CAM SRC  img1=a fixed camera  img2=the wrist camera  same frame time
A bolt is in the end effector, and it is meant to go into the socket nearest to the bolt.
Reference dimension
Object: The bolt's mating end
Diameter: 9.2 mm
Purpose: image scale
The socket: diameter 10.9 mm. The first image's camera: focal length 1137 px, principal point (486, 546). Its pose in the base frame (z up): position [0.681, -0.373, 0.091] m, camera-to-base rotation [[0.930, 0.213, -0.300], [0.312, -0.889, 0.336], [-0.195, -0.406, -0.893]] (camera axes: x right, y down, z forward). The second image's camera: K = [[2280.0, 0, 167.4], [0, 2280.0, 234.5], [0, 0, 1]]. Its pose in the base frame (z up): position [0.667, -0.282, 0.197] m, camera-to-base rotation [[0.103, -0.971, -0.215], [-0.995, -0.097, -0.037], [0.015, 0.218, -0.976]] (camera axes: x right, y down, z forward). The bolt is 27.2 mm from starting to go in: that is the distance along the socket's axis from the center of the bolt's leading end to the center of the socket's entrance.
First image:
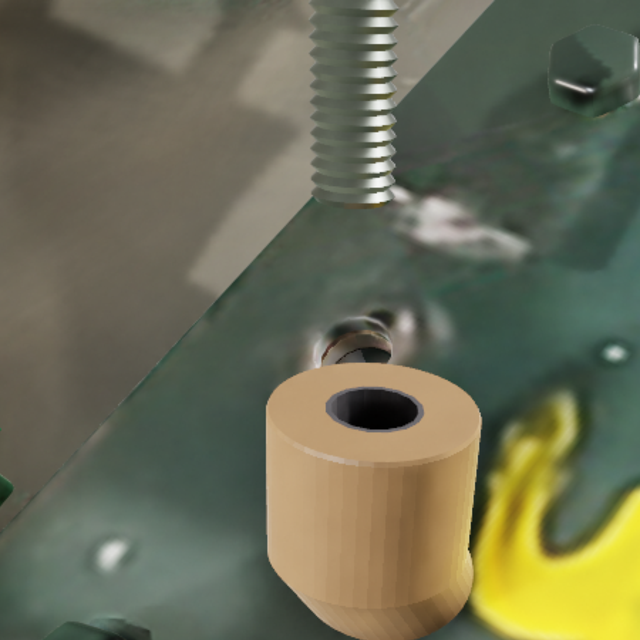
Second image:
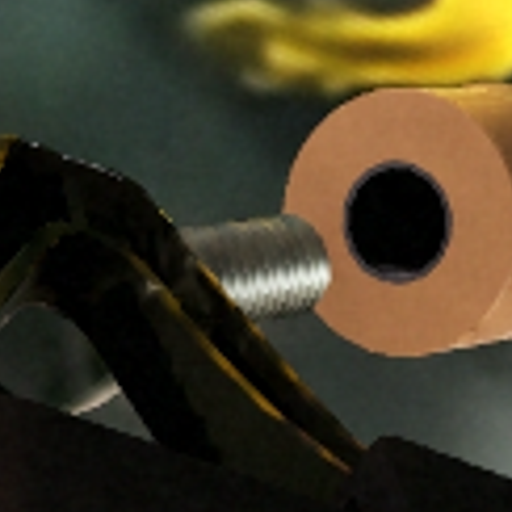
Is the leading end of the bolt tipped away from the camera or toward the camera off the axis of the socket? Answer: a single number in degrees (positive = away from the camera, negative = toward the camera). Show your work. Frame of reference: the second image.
If it were straight, the bolt would be seen about 30° from end-on
It's seen about 36° from end-on
Its back end leans 36 - 30 = 6° away from the camera, so its leading end points toward the camera
Answer: -6
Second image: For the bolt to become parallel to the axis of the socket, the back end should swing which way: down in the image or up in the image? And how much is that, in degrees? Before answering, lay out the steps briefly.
Leading end at (292, 264)
30 mm back along its center line: (77, 302)
If it were straight, that would be at (101, 283)
The difference has a component of 17.2 px down in the image
At about 12.49 px/mm, that's 17.2 / 12.49 = 1.4 mm
Its back end leans asin(1.4 / 30) = 3° that way, so its leading end points up in the image
Answer: up, 3 deg
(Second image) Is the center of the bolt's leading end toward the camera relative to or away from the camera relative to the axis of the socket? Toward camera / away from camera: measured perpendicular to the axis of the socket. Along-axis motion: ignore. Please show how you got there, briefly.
The second image: leading end at (292, 264), socket at (396, 222)
The first image: leading end at (353, 201), socket at (375, 408)
Let g be the gap along the axis, d the offset away from the second image's camera, and s the offset downward in the second image
s ≈ 3.1 mm
In the second image it looks 9.7 mm out along the axis: 0.47 g + 0.88 d - 0.01 s = 9.7
In the first image it looks 22.8 mm out along the axis: 0.89 g + 0.46 d + 0.07 s = 22.8
Solving: g = 27.2 mm, d = -3.4 mm
Answer: toward
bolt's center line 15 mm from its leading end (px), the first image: (353, 55)
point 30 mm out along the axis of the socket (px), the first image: (386, 170)
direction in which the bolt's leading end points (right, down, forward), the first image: [-0.06, 0.87, 0.48]
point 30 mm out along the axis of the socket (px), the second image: (241, 234)
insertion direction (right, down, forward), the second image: [0.55, -0.04, 0.83]
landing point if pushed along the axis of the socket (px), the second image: (428, 250)
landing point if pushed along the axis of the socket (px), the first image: (345, 417)
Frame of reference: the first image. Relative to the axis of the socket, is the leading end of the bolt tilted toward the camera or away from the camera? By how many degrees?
toward, 5 deg
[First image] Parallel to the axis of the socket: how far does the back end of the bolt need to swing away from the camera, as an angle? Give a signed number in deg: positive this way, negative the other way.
-5
